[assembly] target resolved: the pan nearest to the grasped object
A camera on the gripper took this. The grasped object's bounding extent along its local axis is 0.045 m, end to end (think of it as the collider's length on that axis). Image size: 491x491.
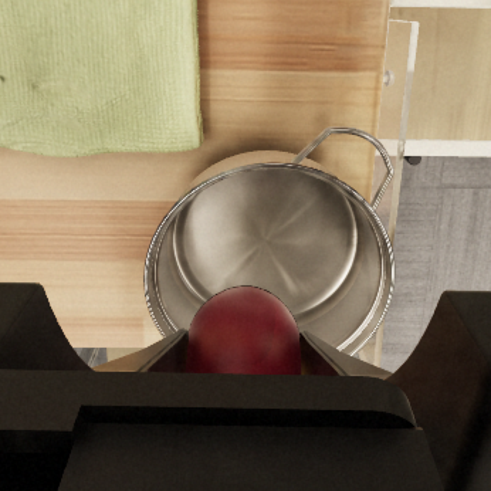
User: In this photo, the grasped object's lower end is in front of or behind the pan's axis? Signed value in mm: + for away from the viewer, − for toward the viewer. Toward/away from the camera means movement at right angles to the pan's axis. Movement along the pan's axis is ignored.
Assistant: 16
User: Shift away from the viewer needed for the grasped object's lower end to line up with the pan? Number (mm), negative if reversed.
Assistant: -16
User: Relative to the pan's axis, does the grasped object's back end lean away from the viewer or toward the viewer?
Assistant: Toward
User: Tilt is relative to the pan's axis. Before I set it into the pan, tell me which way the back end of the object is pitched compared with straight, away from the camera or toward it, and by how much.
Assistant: Toward the camera by 13°
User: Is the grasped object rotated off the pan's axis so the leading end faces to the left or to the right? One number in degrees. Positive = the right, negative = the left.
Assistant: 0
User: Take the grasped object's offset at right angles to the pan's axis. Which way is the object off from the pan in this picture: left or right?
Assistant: left
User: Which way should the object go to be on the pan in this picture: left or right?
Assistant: right
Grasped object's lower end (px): (243, 342)
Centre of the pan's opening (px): (270, 283)
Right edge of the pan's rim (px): (393, 277)
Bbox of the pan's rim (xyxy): [147, 167, 390, 383]
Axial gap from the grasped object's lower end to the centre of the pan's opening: 11 mm
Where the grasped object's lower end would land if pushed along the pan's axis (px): (243, 319)
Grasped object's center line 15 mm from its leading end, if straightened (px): (243, 376)
